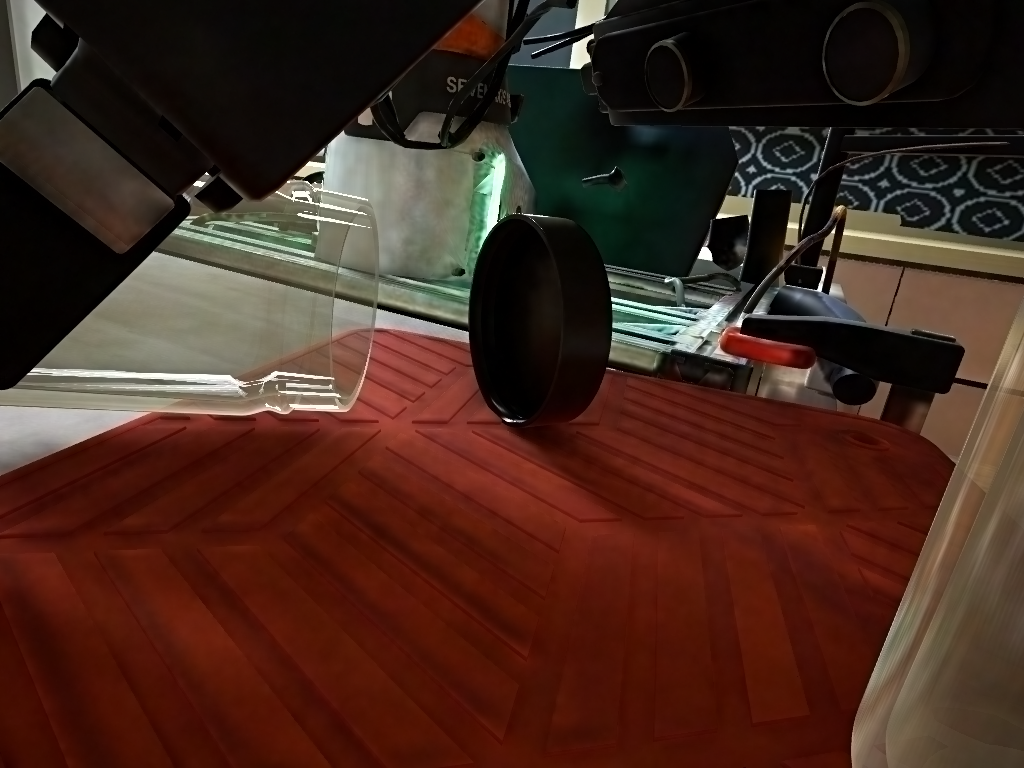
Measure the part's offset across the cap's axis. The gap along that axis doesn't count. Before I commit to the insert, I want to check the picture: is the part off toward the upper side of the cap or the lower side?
It's off toward the upper side in the picture.
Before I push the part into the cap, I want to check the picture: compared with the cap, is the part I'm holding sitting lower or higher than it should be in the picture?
higher
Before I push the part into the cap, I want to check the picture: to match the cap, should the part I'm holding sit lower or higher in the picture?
lower
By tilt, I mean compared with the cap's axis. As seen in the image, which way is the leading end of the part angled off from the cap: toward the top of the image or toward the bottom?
bottom
